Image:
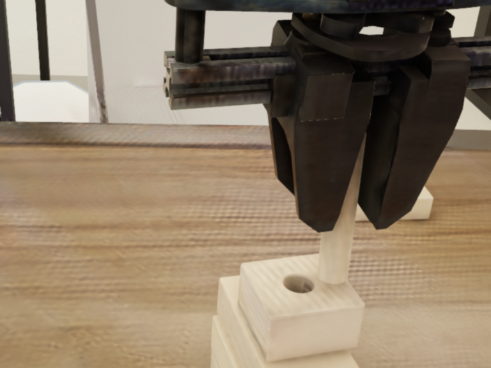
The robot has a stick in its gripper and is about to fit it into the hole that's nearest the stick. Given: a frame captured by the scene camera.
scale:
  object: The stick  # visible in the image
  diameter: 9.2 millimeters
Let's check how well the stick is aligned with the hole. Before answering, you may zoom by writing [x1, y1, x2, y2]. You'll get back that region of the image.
[250, 190, 390, 330]
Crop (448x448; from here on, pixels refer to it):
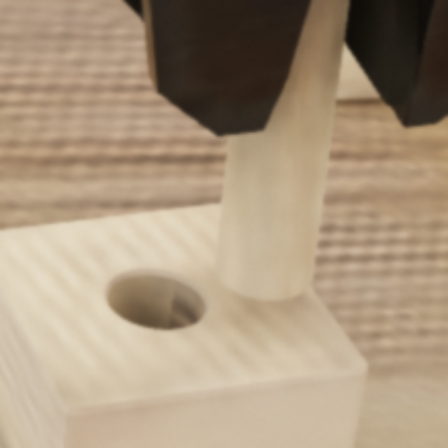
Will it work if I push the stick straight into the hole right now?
Not yet. Move the stick 9.6 mm left. Then guide it straight in.
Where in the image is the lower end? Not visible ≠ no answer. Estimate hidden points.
(263, 274)
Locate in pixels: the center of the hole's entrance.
(157, 296)
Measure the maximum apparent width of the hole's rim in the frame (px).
101
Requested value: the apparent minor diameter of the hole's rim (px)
58
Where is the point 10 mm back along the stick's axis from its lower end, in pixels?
(273, 185)
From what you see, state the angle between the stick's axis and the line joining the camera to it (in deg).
56
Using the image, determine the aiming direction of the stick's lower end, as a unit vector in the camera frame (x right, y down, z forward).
[-0.04, 0.89, 0.46]
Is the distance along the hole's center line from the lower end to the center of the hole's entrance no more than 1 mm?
no
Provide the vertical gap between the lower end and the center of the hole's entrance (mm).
4.5
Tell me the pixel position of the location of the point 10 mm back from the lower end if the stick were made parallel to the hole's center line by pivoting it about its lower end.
(276, 185)
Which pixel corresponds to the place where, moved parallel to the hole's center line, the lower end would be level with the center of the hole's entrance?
(257, 313)
